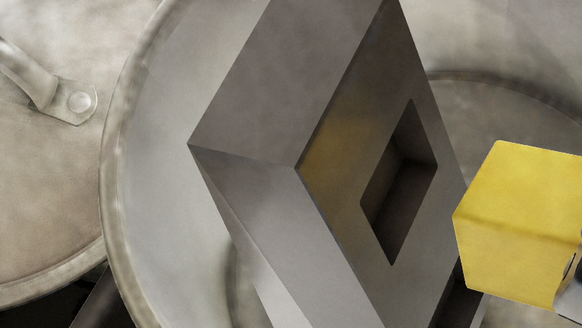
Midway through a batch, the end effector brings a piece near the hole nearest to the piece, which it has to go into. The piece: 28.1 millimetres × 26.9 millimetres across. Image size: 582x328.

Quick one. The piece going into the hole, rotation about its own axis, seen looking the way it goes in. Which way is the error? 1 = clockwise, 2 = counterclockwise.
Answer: 1
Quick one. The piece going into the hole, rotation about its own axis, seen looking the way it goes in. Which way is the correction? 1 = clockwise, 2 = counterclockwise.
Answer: 2
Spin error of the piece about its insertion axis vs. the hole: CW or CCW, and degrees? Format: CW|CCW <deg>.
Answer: CW 11
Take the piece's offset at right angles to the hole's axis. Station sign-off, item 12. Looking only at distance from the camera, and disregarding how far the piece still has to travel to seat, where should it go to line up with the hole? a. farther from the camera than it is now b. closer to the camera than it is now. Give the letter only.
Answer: b
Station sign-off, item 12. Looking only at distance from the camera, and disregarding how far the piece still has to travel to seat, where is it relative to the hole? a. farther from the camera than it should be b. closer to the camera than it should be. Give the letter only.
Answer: a
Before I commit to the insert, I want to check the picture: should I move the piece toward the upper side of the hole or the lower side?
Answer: Move it toward the upper side in the picture.
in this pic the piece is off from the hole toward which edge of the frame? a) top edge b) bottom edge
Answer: b
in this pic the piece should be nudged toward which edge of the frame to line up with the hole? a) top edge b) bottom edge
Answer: a
